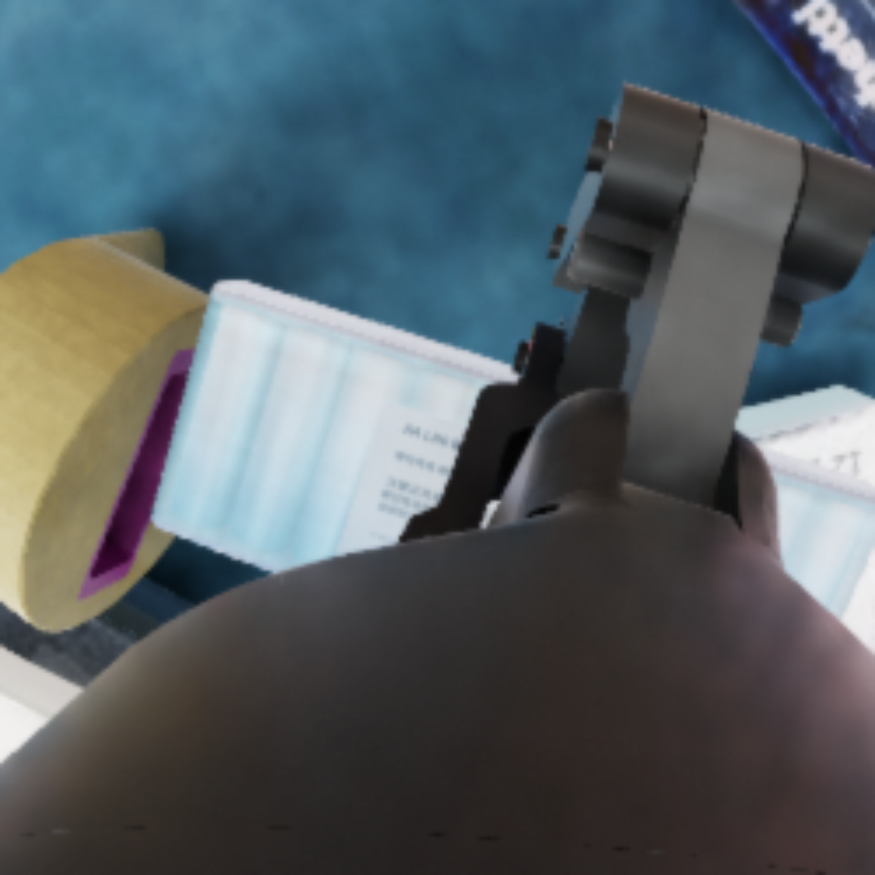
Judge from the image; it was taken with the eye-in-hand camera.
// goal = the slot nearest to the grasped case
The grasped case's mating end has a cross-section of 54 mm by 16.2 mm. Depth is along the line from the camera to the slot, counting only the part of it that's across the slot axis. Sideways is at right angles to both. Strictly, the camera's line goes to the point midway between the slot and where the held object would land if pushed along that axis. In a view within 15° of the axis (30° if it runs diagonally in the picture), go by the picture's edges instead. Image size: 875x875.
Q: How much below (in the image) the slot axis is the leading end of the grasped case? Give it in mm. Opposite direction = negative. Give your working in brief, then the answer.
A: Leading end at [190, 400], slot at [148, 475]
Gap along the axis ≈ 12.6 mm
Pushed straight in, it lands at [143, 374]
Its miss has a component of 84.5 px up in the image
Scale that way ≈ 4.26 px/mm
Offset = 84.5 / 4.26 = 19.8 mm
Answer: -19.8
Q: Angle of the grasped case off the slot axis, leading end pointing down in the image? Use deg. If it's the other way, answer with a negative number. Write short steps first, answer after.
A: Leading end at [190, 400]
50 mm back along its center line: [416, 481]
If it were straight, that would be at [399, 515]
The difference has a component of 39.3 px up in the image
At about 5.04 px/mm, that's 39.3 / 5.04 = 7.8 mm
Its rear end leans asin(7.8 / 50) = 9° that way, so its leading end points down in the image
Answer: 9
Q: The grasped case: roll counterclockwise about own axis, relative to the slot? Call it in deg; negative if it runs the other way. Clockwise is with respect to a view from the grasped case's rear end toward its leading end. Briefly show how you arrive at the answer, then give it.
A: Across its leading end, its midline runs from [160, 513] to [223, 278]
Matched to the slot, that would run from [159, 514] to [224, 278]
So it's rolled about 1° counterclockwise
Answer: 1
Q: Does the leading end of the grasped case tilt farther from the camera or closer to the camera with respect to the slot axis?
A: Closer
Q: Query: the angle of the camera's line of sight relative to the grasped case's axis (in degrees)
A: 73°
